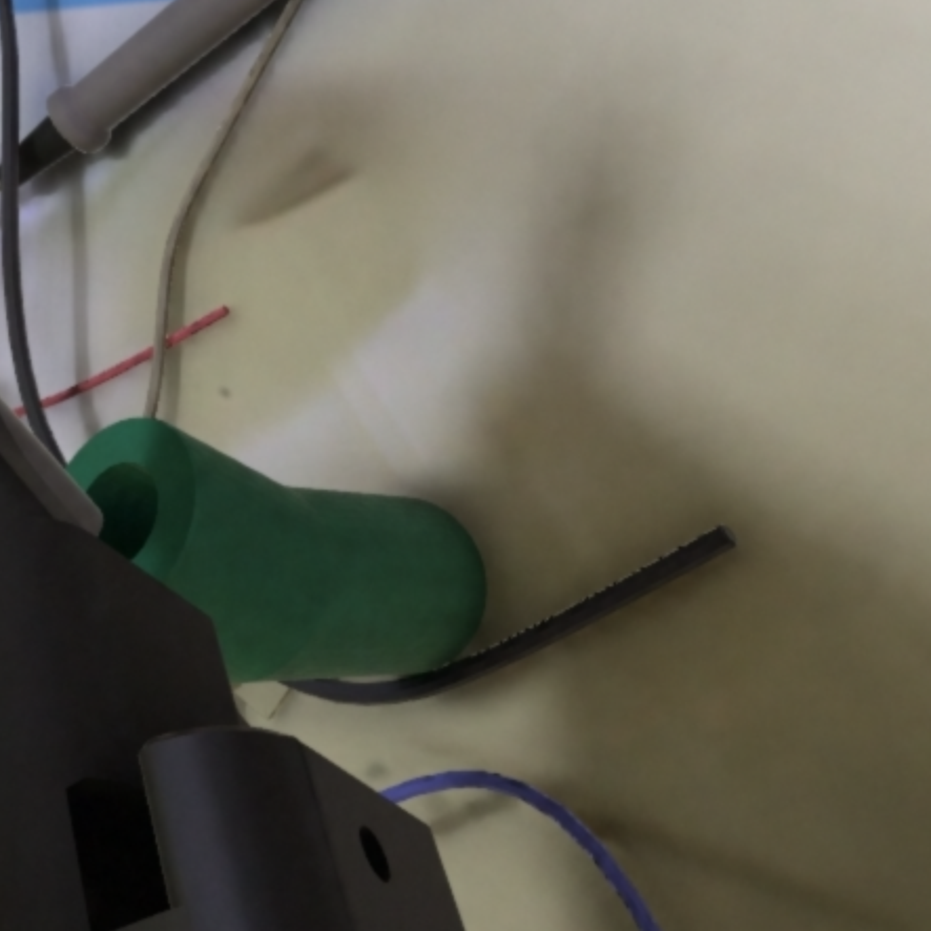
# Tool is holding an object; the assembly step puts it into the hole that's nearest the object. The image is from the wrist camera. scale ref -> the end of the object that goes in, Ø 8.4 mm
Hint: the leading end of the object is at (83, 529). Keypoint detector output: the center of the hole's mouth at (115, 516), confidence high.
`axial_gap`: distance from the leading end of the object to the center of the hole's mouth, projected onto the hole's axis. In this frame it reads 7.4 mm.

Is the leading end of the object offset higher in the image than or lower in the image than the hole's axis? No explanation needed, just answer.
Lower

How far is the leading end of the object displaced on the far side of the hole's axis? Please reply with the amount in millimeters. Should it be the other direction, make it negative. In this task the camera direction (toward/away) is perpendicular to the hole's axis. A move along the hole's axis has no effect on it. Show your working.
Leading end at (83, 529), hole at (115, 516)
Gap along the axis ≈ 7.4 mm
Pushed straight in, it lands at (126, 550)
Its miss has a component of 24.2 px towards the camera
Scale that way ≈ 5.57 px/mm
Offset = 24.2 / 5.57 = 4.3 mm
Answer: -4.3

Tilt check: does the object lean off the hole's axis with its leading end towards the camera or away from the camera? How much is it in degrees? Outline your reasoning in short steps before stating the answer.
If it were straight, the object would be seen about 50° from end-on
It's seen about 49° from end-on
Its tail end leans 50 - 49 = 1° towards the camera, so its leading end points away from the camera
Answer: 1° away

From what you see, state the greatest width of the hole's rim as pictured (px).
114

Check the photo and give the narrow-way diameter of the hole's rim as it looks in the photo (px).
76

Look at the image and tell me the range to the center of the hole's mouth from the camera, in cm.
20.8 cm

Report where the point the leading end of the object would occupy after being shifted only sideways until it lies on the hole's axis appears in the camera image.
(73, 495)

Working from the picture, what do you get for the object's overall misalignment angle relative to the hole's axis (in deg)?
13
